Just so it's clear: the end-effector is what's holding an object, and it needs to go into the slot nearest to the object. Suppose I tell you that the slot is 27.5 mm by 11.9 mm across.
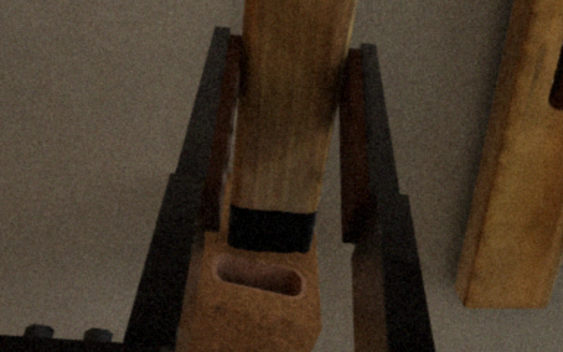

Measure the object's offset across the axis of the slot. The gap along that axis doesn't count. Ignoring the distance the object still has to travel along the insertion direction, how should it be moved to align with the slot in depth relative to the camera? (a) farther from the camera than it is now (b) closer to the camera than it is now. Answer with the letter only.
b
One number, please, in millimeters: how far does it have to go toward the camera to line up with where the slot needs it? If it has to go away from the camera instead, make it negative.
+6.2 mm
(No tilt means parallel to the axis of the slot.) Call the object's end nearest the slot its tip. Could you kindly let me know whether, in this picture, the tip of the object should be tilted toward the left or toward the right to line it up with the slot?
The tip should be tilted toward the left.
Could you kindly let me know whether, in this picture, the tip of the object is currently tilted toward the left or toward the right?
The tip is tilted toward the right.
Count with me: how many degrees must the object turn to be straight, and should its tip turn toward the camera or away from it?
10 degrees, toward the camera.
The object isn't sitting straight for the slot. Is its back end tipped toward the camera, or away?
Toward
